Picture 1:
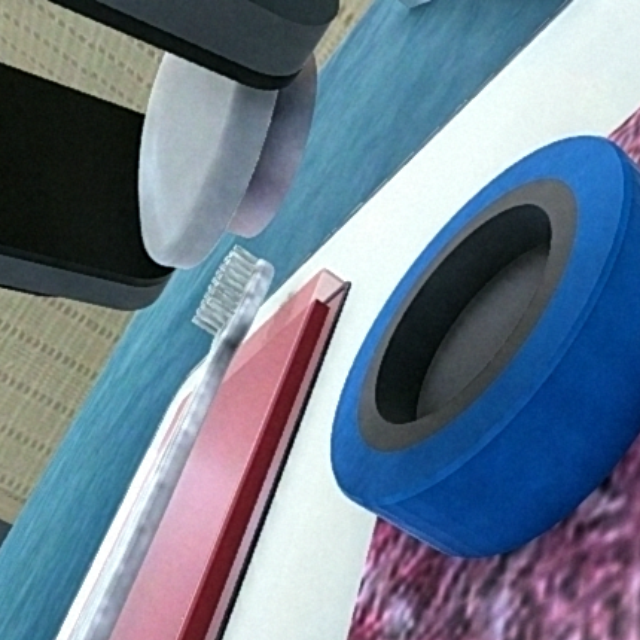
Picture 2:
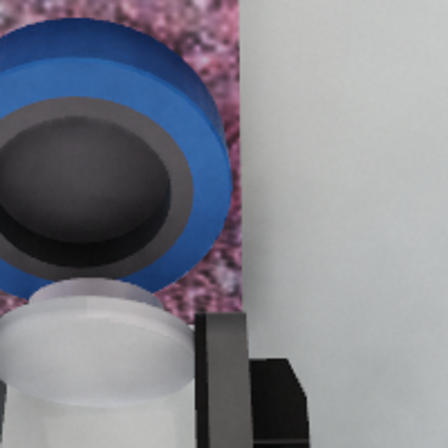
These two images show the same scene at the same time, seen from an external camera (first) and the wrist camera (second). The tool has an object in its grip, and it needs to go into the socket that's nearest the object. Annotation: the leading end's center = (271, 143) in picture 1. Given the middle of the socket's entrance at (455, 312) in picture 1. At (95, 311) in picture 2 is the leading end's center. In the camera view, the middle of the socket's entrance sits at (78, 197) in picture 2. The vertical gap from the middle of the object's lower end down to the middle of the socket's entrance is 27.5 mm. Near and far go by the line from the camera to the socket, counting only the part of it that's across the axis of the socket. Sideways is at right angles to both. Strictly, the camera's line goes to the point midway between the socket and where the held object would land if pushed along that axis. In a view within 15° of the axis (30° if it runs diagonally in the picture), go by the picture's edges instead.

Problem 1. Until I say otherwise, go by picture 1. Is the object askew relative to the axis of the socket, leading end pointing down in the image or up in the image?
Up

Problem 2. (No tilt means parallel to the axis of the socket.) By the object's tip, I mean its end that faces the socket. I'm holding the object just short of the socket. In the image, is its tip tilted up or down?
Up

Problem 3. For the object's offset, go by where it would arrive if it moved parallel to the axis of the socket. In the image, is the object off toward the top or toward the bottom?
Top

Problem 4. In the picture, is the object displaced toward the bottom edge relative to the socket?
No

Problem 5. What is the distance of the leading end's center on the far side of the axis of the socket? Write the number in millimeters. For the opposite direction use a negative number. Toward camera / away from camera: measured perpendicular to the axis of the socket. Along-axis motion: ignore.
-2.1

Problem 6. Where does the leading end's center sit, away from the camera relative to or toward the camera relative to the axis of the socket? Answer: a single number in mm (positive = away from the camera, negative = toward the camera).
-2.1

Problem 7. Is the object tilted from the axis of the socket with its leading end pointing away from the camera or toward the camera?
Away

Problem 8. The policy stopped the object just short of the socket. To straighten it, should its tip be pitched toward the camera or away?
Its tip should be pitched toward the camera.
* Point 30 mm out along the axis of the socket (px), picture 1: (235, 146)
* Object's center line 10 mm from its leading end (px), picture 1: (171, 102)
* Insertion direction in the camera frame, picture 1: [0.76, 0.50, 0.42]
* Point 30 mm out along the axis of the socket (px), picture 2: (72, 325)
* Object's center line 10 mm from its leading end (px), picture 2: (92, 378)
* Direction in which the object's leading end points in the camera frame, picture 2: [0.02, -0.84, 0.54]
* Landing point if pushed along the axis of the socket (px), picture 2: (98, 195)
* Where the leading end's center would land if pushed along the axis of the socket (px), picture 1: (473, 299)
